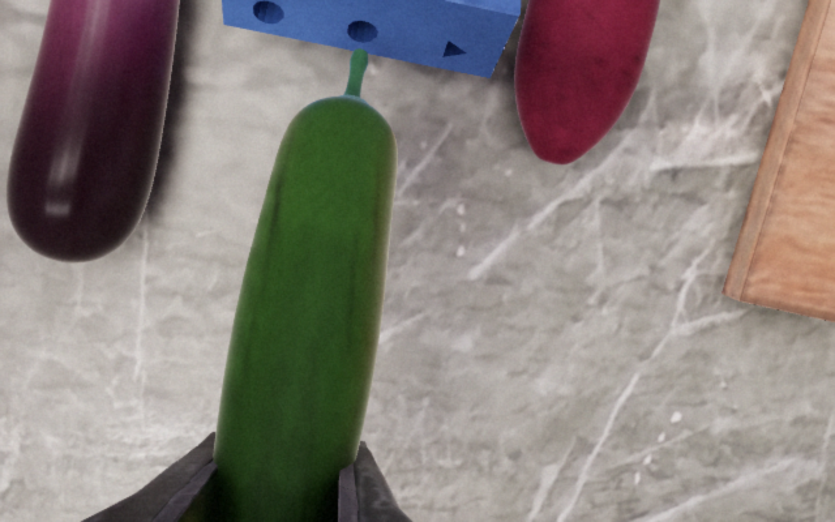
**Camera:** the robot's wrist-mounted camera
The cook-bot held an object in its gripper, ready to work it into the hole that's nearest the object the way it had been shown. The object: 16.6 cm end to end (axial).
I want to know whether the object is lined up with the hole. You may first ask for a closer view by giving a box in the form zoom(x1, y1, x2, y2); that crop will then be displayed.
zoom(250, 0, 440, 190)
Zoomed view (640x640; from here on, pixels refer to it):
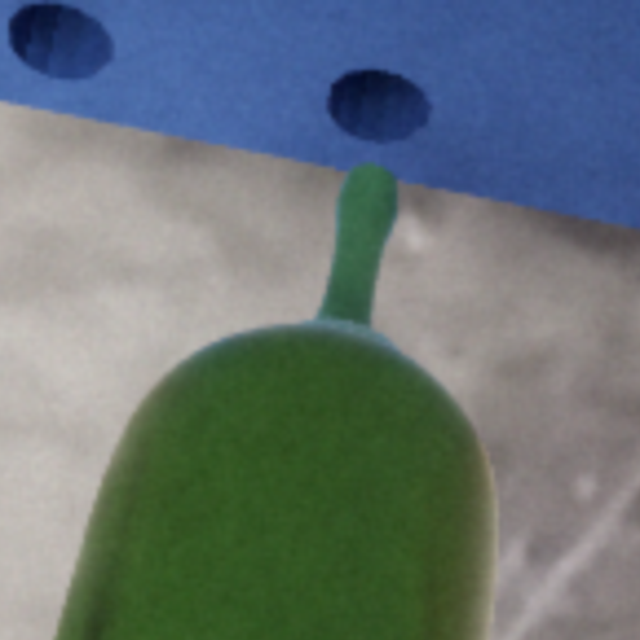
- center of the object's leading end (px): [371, 185]
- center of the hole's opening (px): [377, 107]
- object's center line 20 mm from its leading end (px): [341, 347]
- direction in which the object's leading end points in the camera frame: [0.06, -0.78, 0.62]
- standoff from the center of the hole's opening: 12 mm
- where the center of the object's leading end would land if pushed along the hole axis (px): [389, 68]

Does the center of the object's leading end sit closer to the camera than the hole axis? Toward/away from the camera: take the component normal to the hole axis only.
yes

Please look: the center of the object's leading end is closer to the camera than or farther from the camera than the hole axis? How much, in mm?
5 mm closer

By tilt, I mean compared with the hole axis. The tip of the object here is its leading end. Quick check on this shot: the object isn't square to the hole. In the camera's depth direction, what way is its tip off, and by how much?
Away from the camera, 15°

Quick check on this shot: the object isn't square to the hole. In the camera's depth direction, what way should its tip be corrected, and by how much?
Toward the camera, 15°
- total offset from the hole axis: 5 mm
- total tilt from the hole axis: 15 degrees
